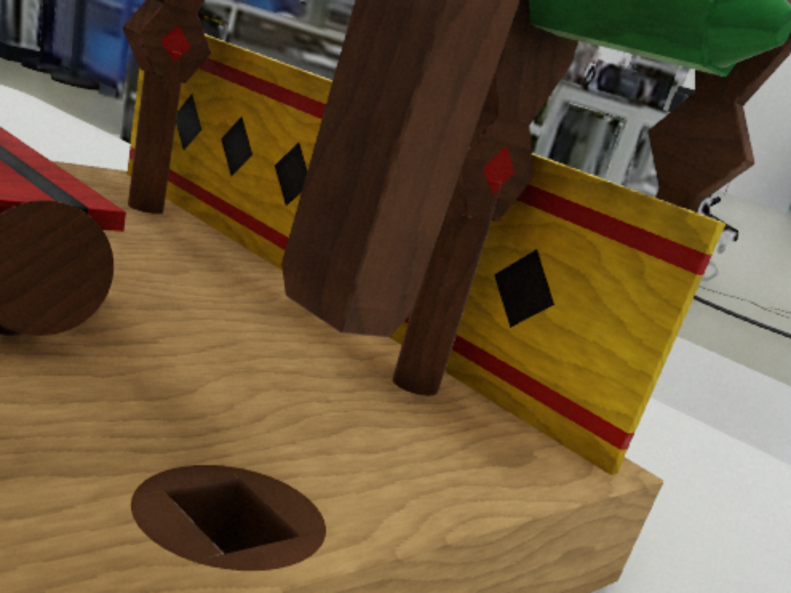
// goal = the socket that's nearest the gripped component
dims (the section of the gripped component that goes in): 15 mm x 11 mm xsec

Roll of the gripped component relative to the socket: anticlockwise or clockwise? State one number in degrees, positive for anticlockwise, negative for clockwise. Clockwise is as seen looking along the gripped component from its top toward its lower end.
-1
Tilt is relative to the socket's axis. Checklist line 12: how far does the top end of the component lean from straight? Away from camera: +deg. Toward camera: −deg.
3°
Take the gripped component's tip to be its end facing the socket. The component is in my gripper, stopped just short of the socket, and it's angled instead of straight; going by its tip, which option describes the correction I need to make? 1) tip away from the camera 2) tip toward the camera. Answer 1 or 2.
1
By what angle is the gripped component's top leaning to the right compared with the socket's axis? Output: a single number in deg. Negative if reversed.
4
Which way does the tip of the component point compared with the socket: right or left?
Left
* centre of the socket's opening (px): (232, 513)
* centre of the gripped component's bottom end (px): (337, 317)
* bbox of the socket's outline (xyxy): [168, 480, 296, 551]
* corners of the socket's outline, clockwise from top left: (168, 491), (238, 480), (296, 535), (224, 551)
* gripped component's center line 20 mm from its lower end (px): (384, 164)
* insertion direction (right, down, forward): [-0.27, 0.87, 0.42]
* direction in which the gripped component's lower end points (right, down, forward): [-0.33, 0.87, 0.36]
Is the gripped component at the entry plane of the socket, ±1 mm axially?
no
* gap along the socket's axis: 32.3 mm
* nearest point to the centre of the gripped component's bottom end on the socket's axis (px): (276, 303)
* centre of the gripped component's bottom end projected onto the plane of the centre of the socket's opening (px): (286, 522)
